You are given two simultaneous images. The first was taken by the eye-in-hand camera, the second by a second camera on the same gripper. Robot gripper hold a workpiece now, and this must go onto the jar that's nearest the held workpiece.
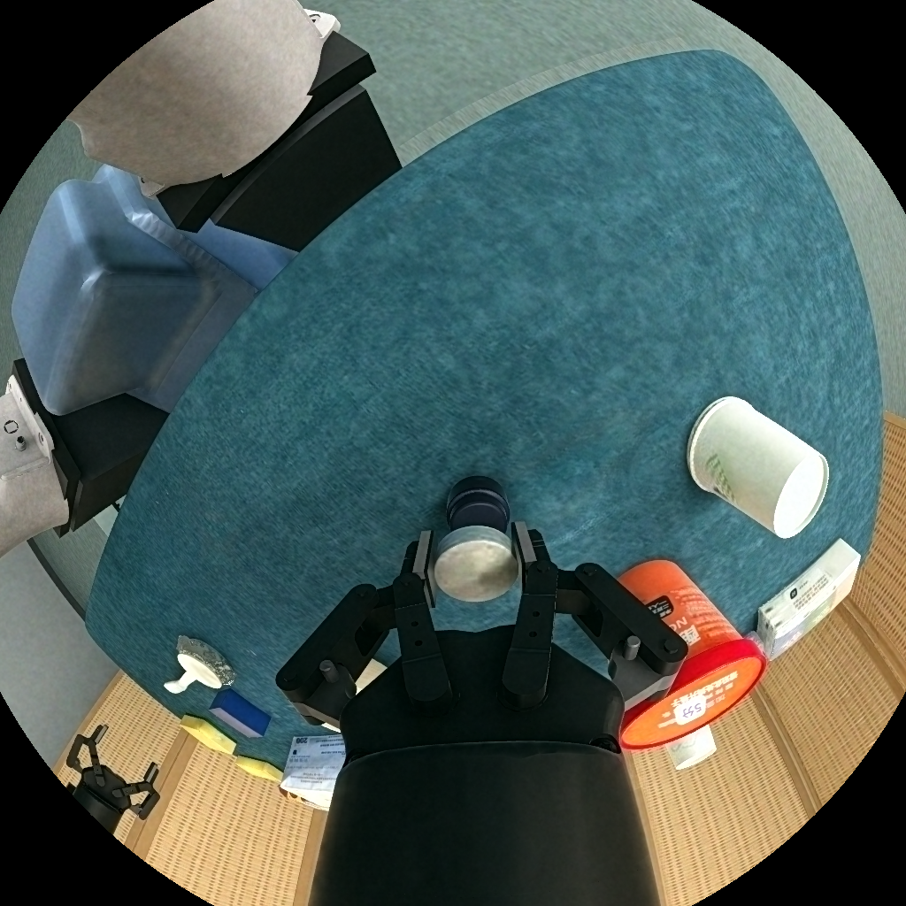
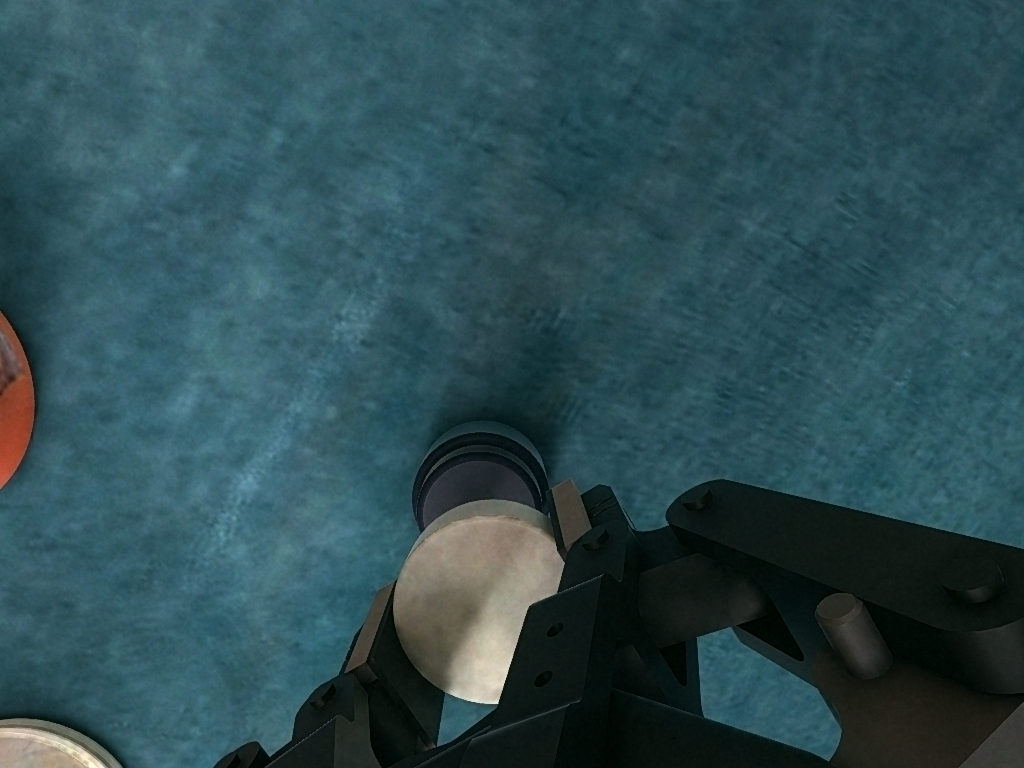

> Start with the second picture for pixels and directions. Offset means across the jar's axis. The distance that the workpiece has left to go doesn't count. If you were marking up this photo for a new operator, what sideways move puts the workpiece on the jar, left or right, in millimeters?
Left, 4.9 mm
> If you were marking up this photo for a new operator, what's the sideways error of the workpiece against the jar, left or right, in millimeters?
Right, 4.9 mm
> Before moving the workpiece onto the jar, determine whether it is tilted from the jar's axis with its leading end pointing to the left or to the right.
Right
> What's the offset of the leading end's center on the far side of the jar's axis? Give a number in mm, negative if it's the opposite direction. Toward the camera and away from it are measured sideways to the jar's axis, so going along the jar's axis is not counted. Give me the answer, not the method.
3.5
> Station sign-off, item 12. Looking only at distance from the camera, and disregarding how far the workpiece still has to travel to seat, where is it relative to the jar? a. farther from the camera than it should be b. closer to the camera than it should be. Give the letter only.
a
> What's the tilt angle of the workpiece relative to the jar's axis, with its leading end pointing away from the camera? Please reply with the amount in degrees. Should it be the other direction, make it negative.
2
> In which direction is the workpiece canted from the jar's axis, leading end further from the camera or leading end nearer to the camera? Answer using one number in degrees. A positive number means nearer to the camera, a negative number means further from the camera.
-2
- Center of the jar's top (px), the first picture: (478, 527)
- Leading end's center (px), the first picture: (475, 557)
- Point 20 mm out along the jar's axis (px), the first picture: (479, 547)
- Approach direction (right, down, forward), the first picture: [0.04, -0.35, 0.93]
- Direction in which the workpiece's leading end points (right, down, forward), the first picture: [0.02, -0.41, 0.91]
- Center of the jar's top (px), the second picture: (479, 515)
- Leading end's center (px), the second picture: (494, 587)
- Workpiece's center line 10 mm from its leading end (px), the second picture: (491, 606)
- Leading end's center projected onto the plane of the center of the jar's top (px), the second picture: (496, 529)
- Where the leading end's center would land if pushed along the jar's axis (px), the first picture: (474, 519)
